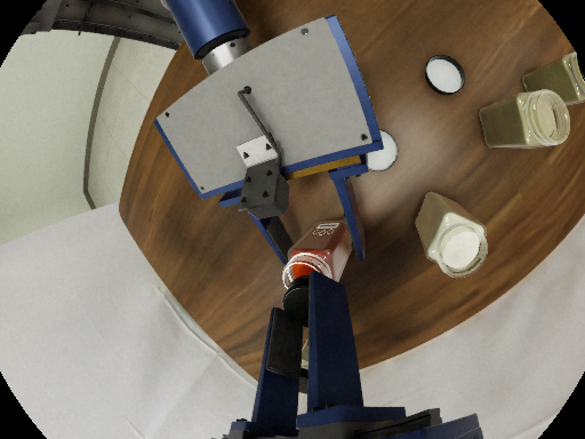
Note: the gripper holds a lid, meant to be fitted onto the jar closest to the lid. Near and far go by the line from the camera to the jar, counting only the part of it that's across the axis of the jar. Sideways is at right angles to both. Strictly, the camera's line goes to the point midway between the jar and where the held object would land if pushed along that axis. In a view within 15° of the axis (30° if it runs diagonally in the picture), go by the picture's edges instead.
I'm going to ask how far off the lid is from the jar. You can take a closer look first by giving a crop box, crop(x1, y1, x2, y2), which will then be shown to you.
crop(230, 230, 370, 370)
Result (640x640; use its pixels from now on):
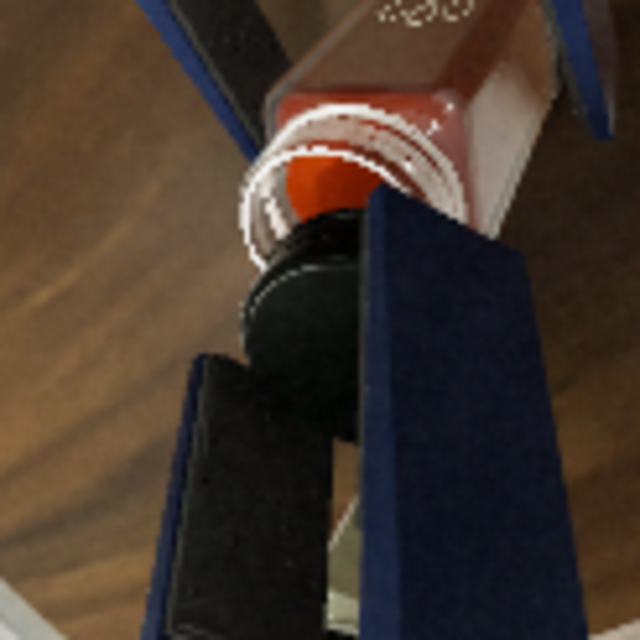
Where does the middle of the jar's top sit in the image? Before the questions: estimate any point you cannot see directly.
(335, 238)
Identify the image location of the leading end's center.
(381, 312)
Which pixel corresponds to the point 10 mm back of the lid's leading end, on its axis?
(364, 350)
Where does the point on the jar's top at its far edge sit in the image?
(295, 306)
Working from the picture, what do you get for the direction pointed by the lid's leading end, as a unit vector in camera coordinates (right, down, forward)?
[0.35, -0.31, 0.88]
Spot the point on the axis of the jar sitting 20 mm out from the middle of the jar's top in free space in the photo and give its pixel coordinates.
(289, 304)
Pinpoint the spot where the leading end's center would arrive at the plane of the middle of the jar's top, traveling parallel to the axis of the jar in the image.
(396, 285)
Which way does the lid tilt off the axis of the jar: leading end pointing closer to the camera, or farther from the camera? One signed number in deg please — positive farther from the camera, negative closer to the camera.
-0.2
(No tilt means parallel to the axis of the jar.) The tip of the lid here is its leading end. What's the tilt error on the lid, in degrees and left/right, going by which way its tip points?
3.1° left
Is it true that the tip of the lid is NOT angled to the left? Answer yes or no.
no
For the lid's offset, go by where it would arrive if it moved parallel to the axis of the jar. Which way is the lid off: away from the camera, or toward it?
away
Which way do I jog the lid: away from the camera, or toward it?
toward
